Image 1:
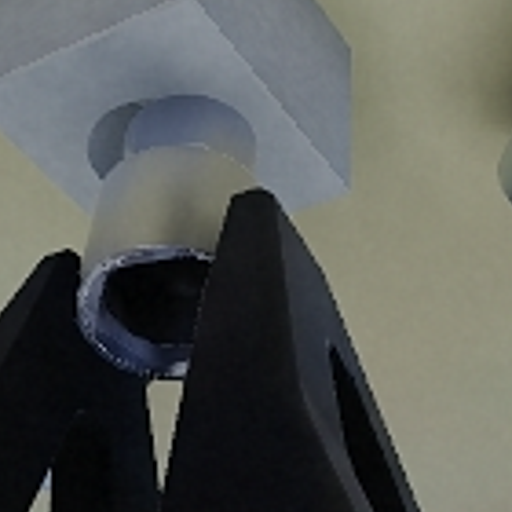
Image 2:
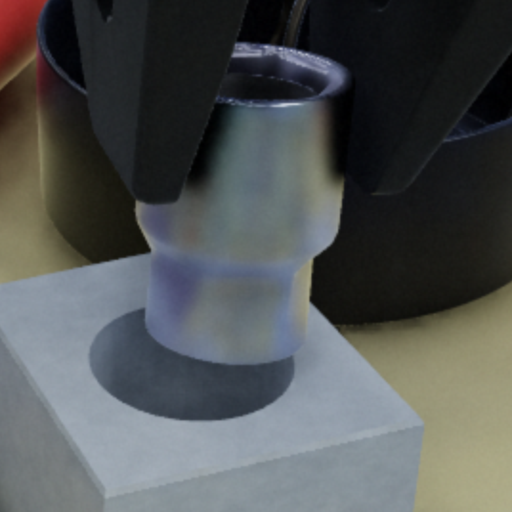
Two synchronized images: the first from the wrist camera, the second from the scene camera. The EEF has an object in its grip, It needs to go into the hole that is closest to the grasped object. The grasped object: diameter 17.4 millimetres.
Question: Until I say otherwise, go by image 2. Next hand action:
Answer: Swing the object's rear end 2° left and 9° towards the camera, pivoting on its leading end. Shift the object 2.9 mm left and 3.1 mm towards the camera. Then slide it straight in.
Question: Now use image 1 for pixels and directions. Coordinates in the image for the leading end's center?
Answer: [191, 147]
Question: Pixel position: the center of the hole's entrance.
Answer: [169, 157]
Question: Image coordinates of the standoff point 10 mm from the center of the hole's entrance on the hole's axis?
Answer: [158, 228]
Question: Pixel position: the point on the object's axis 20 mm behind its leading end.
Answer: [174, 280]
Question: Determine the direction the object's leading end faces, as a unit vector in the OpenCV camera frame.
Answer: [0.08, -0.59, 0.80]
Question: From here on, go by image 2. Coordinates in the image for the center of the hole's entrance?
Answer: [190, 359]
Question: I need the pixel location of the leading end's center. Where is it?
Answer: [224, 329]
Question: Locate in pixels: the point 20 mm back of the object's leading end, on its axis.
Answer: [244, 123]
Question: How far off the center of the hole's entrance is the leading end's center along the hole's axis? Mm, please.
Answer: 1.4 mm
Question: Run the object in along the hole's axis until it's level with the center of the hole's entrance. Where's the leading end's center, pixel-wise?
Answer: [224, 342]
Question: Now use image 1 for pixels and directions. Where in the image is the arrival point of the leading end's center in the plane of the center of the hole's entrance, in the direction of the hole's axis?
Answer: [192, 137]
